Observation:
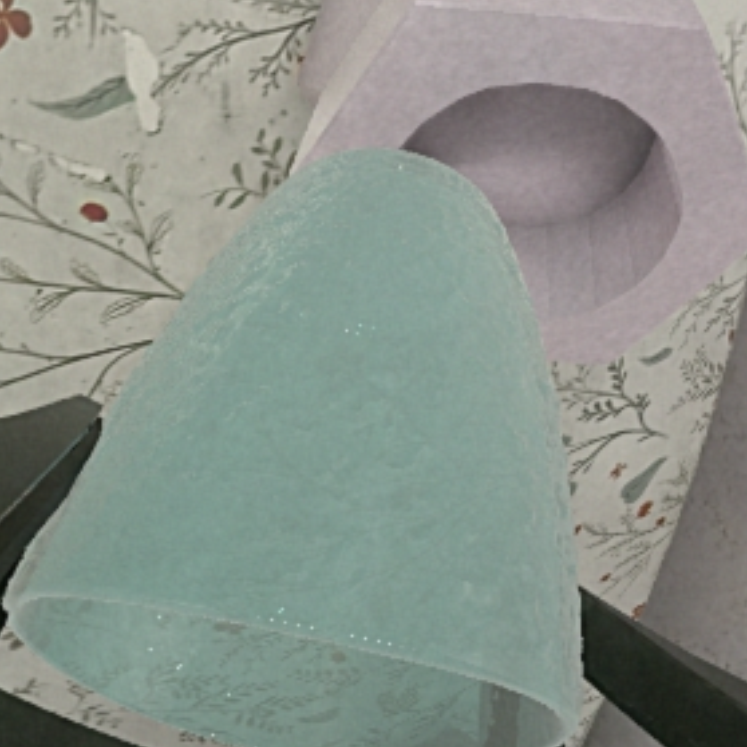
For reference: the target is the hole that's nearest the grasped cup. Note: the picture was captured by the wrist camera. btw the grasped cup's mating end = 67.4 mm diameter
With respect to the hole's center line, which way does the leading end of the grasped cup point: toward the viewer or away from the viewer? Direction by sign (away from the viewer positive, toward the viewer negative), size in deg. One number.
1
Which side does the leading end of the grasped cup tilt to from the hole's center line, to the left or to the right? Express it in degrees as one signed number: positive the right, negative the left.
-1
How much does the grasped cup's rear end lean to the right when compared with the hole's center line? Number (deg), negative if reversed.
1
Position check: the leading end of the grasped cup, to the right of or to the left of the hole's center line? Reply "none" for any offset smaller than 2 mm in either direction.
left
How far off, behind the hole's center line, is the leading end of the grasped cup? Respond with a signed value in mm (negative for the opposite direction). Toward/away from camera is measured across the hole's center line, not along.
0.3
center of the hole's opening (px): [532, 216]
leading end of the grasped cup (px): [383, 245]
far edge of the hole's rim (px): [513, 320]
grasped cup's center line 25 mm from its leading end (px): [366, 330]
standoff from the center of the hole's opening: 13.8 mm
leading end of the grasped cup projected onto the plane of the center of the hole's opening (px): [392, 205]
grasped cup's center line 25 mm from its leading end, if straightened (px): [364, 331]
